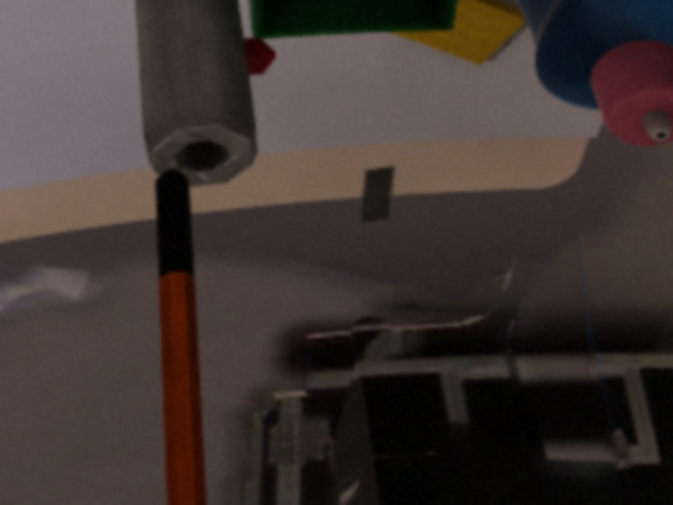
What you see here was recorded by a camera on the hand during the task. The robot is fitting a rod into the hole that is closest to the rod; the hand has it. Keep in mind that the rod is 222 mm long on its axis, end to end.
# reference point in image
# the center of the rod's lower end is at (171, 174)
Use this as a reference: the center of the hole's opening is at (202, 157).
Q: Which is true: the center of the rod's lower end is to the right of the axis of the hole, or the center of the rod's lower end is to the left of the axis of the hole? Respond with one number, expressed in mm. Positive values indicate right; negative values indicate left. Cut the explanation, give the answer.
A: -7
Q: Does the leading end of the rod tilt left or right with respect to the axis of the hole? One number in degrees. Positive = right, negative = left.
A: +1
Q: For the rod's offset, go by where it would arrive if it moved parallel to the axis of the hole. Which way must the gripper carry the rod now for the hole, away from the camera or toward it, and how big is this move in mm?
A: Away from the camera, 4 mm.
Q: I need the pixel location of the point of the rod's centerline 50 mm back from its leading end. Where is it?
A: (180, 379)
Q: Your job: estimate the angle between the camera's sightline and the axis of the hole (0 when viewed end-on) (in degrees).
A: 51°
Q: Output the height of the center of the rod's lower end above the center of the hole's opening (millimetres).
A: 7 mm
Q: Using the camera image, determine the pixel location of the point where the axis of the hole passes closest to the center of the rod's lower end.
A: (205, 182)
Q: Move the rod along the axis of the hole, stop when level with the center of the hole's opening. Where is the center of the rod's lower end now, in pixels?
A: (169, 149)
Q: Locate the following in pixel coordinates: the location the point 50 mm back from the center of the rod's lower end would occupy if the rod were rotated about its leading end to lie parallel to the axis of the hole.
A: (187, 380)
